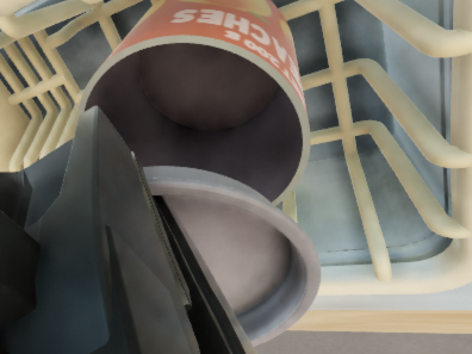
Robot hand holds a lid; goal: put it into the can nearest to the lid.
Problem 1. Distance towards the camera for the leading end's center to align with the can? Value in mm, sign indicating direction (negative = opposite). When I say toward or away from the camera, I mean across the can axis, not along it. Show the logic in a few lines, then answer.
Leading end at (162, 261), can at (183, 148)
Gap along the axis ≈ 29.5 mm
Pushed straight in, it lands at (183, 181)
Its miss has a component of 31.4 px further from the camera
Scale that way ≈ 2.66 px/mm
Offset = 31.4 / 2.66 = 11.8 mm
So: 11.8
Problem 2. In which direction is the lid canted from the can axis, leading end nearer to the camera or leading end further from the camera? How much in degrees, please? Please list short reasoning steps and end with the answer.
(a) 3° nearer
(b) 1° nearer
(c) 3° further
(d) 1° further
Leading end at (162, 261)
10 mm back along its center line: (162, 299)
If it were straight, that would be at (153, 298)
The difference has a component of 1.1 px nearer to the camera
At about 2.36 px/mm, that's 1.1 / 2.36 = 0.5 mm
Its tail end leans asin(0.5 / 10) = 3° that way, so its leading end points further from the camera
So: c
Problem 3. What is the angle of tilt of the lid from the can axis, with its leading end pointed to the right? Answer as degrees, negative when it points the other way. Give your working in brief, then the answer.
Leading end at (162, 261)
10 mm back along its center line: (162, 299)
If it were straight, that would be at (153, 298)
The difference has a component of 9.4 px to the right
At about 4.62 px/mm, that's 9.4 / 4.62 = 2.0 mm
Its tail end leans asin(2.0 / 10) = 12° that way, so its leading end points to the left
So: -12
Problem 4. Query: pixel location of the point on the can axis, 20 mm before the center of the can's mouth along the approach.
(169, 198)
